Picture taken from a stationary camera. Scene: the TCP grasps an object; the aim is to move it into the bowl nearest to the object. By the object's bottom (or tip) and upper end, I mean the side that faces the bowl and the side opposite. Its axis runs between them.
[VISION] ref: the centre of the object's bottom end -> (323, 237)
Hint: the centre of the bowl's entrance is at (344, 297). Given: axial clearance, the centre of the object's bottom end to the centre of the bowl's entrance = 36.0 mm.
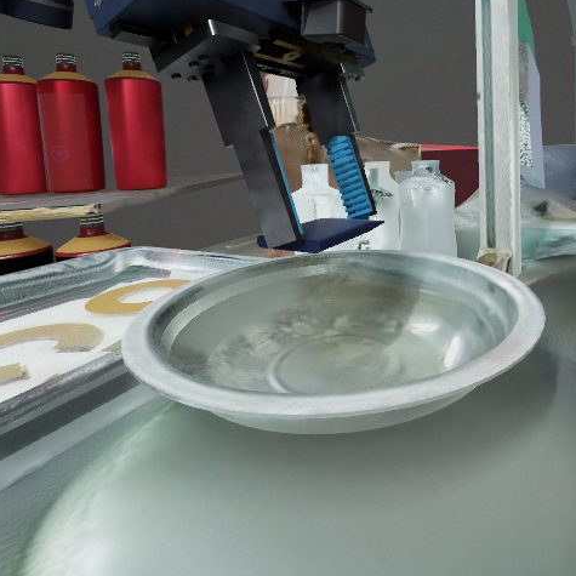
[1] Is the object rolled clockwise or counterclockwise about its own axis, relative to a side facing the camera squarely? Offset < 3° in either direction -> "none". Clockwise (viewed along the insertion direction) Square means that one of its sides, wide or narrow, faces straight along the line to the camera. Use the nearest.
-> clockwise

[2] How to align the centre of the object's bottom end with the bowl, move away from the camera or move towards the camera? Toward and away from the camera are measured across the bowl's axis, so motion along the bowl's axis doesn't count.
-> away

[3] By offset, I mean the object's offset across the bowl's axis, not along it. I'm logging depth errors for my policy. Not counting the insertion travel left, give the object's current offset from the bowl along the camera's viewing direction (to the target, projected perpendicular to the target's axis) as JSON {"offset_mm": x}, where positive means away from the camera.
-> {"offset_mm": -10.2}

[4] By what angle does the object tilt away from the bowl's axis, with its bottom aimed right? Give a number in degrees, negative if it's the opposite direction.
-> 0

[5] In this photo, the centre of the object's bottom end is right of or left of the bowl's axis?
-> left

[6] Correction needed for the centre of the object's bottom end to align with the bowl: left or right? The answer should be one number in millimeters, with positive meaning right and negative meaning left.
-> 9.5
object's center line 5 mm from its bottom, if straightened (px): (323, 227)
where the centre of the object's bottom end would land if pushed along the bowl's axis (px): (327, 305)
